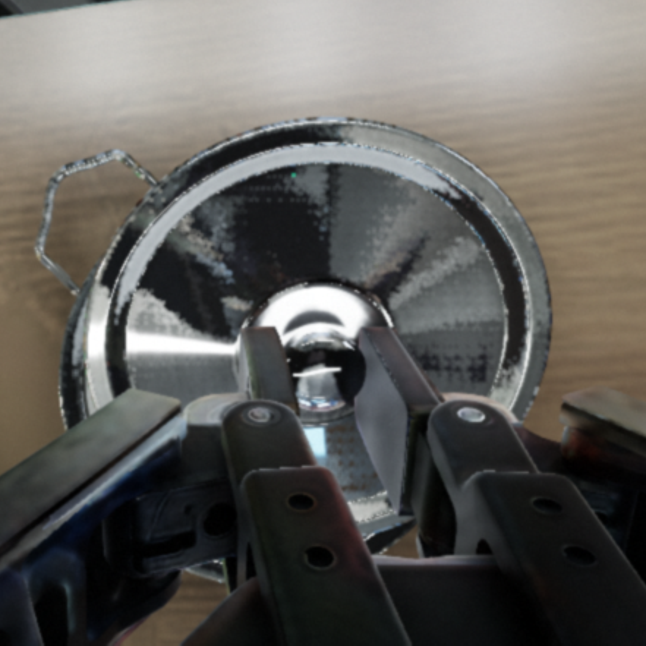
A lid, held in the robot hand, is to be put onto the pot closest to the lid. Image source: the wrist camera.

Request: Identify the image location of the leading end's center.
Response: (314, 348)
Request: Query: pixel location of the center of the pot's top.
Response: (259, 384)
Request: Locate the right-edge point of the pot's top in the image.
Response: (474, 388)
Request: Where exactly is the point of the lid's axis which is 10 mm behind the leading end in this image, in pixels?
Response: (321, 369)
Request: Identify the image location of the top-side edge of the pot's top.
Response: (259, 175)
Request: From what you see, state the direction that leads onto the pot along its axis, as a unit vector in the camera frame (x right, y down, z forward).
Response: [0.11, -0.03, 0.99]
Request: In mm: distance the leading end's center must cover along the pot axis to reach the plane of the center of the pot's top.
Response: Hard to tell when looking along the axis: roughly 18 to 38 mm. A side view would settle it.
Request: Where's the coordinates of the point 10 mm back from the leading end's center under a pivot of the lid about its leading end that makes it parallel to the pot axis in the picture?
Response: (316, 353)
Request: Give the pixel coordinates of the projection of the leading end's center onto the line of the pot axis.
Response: (258, 398)
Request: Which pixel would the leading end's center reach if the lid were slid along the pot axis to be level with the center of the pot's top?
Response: (309, 340)
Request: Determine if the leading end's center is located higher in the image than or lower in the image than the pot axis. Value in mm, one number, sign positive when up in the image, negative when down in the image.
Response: 10.9
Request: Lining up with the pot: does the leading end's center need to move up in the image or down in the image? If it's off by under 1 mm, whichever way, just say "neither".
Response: Down
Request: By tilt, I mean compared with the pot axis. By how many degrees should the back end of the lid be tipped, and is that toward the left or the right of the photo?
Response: 6°, toward the left.
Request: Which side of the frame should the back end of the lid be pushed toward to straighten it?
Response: Left
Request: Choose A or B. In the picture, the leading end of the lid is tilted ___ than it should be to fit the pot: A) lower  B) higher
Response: B
